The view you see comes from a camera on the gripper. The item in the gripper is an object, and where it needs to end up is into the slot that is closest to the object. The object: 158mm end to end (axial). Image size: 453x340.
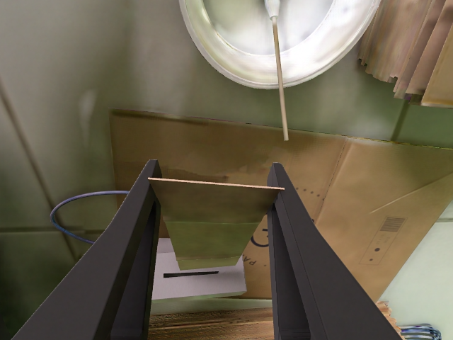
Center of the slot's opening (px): [191, 273]
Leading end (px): [208, 267]
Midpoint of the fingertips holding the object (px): [215, 169]
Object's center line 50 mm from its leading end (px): [209, 253]
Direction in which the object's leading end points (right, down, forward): [-0.07, 0.48, 0.88]
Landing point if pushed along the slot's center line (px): [206, 271]
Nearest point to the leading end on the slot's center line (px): [192, 269]
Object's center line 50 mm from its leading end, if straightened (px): [214, 252]

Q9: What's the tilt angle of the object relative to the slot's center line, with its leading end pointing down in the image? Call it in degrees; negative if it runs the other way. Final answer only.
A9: -1

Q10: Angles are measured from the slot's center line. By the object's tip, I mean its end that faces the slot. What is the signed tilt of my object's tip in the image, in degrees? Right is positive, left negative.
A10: 4°

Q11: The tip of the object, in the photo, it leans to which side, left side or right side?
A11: right

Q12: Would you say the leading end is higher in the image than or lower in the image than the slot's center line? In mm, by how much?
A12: Higher, 2.0 mm
